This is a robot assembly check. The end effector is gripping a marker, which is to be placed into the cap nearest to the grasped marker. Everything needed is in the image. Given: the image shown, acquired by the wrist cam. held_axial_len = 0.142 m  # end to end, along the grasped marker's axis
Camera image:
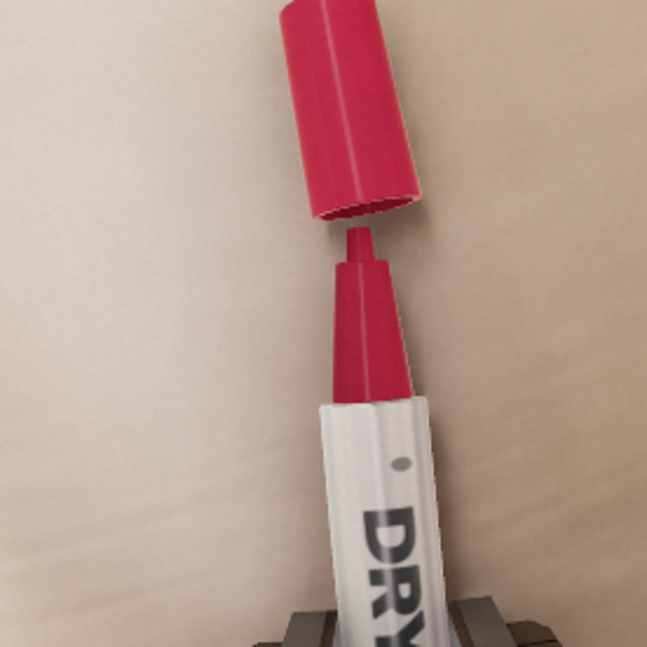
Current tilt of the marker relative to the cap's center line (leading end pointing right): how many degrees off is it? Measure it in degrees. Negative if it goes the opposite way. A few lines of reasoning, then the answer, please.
Leading end at (358, 228)
50 mm back along its center line: (387, 563)
If it were straight, that would be at (428, 554)
The difference has a component of 41.8 px left
At about 6.97 px/mm, that's 41.8 / 6.97 = 6.0 mm
Its back end leans asin(6.0 / 50) = 7° that way, so its leading end points right
Answer: +7
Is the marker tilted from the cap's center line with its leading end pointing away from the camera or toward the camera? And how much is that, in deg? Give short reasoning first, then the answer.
If it were straight, the marker would be seen about 84° from end-on
It's seen about 82° from end-on
Its back end leans 84 - 82 = 2° toward the camera, so its leading end points away from the camera
Answer: 2° away
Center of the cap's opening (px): (366, 208)
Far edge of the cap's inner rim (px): (367, 214)
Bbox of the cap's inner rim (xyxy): [319, 197, 414, 219]
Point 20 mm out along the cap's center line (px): (394, 340)
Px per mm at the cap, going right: 6.8
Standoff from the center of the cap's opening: 2.6 mm
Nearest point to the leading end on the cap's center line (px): (370, 225)
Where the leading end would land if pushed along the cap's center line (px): (355, 211)
